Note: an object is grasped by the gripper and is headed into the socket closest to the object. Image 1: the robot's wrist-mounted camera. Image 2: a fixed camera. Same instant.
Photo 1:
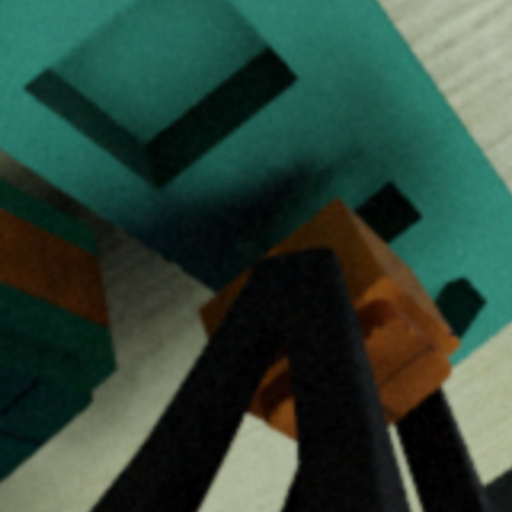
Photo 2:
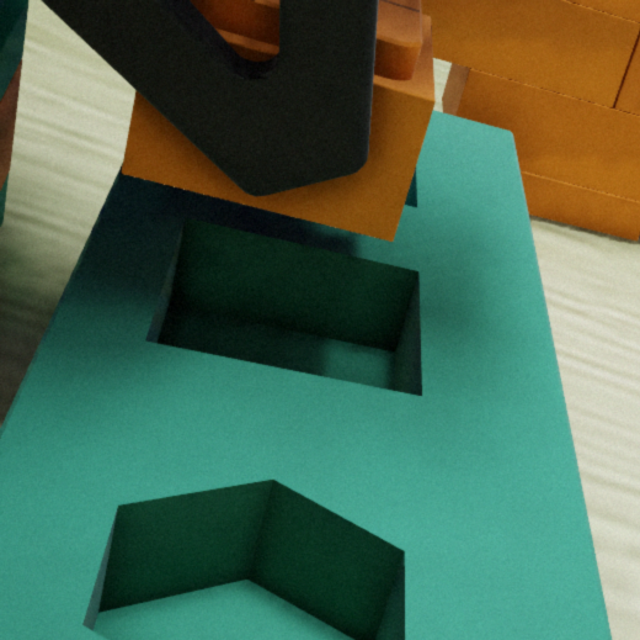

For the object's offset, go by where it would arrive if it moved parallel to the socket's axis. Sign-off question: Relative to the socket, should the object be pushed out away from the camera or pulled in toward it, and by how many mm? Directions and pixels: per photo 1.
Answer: Out away from the camera, 6 mm
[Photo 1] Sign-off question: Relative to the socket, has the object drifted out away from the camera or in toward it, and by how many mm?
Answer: In toward the camera, 6 mm
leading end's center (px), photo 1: (312, 288)
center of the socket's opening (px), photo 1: (331, 229)
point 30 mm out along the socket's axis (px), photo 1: (394, 342)
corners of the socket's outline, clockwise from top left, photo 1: (227, 243), (355, 141), (423, 216), (310, 305)
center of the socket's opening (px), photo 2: (297, 302)
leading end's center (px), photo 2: (273, 155)
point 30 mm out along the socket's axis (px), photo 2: (349, 92)
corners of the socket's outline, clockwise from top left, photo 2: (185, 217), (418, 271), (422, 396), (145, 341)
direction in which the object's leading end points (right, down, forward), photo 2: [-0.35, 0.81, 0.46]
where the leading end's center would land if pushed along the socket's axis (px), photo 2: (250, 260)
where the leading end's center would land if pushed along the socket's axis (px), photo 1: (285, 231)
